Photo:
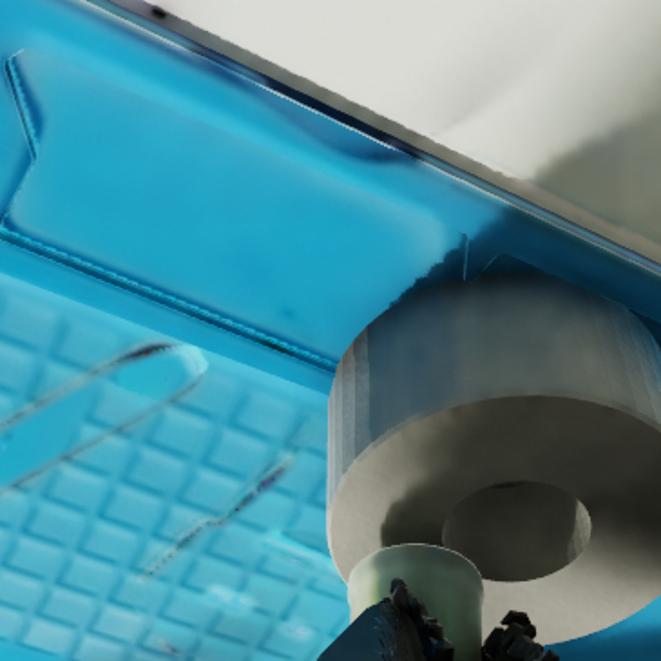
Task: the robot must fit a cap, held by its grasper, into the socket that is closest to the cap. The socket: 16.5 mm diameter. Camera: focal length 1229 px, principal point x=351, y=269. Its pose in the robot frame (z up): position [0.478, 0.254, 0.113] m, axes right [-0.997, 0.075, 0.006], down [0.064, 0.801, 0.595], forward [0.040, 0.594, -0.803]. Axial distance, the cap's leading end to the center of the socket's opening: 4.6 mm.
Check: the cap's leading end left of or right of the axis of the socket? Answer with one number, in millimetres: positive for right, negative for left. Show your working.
Leading end at x=415, y=586, socket at x=516, y=533
Gap along the axis ≈ 4.6 mm
Pushed straight in, it lands at x=413, y=553
Its miss has a component of 104.3 px left
Scale that way ≈ 9.03 px/mm
Offset = 104.3 / 9.03 = 11.6 mm
Answer: -11.6
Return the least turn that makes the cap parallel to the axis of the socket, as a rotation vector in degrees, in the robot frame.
[3, -2, 0]
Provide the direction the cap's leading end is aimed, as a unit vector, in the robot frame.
[-0.04, -0.05, -1.00]
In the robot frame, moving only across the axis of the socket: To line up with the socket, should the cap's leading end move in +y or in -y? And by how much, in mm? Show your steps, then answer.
Move right ≈ 11.5 mm, along [-1.00, -0.05, 0.00]
Move away from the camera ≈ -1.8 mm, along [-0.05, 1.00, 0.00]
y: 11.5 × -0.05 + -1.8 × 1.0 = -2.4 mm
Answer: -y, 2.4 mm
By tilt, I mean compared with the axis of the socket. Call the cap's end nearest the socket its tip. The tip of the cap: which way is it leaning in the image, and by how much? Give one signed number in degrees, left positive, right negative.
-3°
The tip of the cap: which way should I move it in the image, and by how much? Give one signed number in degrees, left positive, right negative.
3°
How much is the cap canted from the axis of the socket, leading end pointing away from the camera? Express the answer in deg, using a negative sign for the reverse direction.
-3
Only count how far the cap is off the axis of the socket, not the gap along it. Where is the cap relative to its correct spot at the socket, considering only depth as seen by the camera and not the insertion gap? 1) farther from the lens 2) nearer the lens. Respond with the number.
1
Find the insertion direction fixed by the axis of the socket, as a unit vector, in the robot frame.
[0.00, 0.00, -1.00]
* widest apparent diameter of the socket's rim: 149 px
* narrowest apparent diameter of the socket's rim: 100 px
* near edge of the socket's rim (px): x=512, y=481
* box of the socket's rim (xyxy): [442, 480, 590, 582]
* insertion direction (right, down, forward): [-0.01, -0.60, 0.80]
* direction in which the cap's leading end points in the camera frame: [0.03, -0.64, 0.77]
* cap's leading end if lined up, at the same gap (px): x=521, y=566
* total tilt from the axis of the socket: 4°
